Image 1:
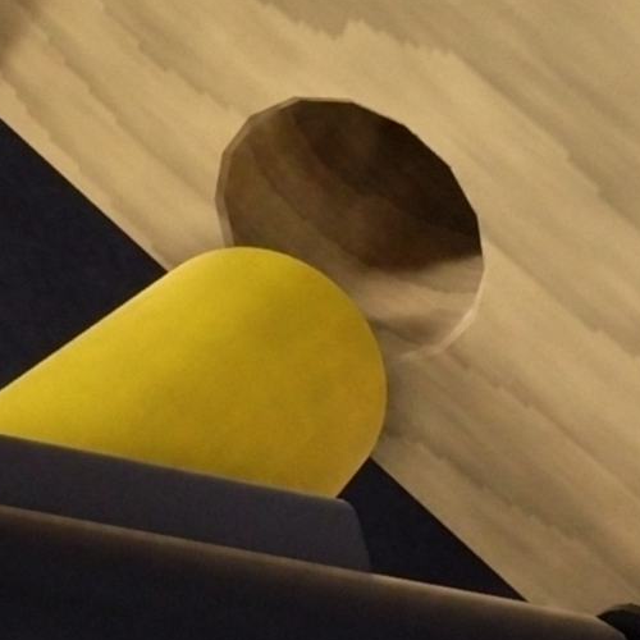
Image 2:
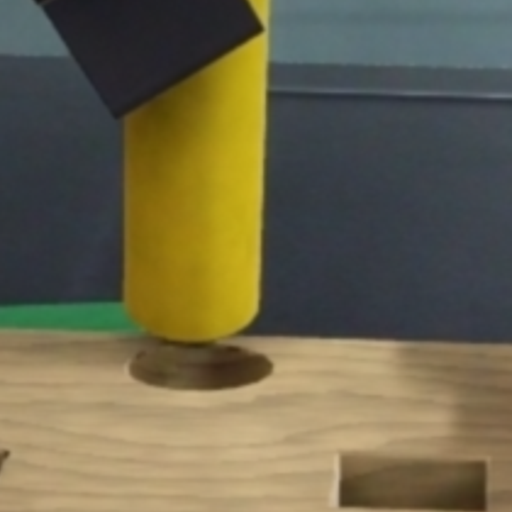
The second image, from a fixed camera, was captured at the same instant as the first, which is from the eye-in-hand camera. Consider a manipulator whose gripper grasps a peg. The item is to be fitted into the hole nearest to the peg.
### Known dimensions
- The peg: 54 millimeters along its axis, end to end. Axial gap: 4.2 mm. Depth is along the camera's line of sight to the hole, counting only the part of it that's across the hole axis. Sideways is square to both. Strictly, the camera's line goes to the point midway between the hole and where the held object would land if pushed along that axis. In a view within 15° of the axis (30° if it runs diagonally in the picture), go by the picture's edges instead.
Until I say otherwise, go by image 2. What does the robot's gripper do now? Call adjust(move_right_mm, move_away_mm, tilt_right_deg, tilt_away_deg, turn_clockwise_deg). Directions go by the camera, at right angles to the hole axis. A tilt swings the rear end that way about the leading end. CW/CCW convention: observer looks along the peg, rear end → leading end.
adjust(0.9, -8.6, -1, 17, 0)
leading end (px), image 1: (262, 372)
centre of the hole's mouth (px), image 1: (347, 235)
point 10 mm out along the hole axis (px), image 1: (260, 326)
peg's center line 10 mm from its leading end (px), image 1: (194, 435)
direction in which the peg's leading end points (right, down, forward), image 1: [0.38, -0.33, 0.86]
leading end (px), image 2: (191, 309)
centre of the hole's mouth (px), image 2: (198, 367)
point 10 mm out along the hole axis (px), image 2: (199, 283)
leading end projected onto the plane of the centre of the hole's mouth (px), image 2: (191, 343)
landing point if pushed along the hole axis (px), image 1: (295, 335)
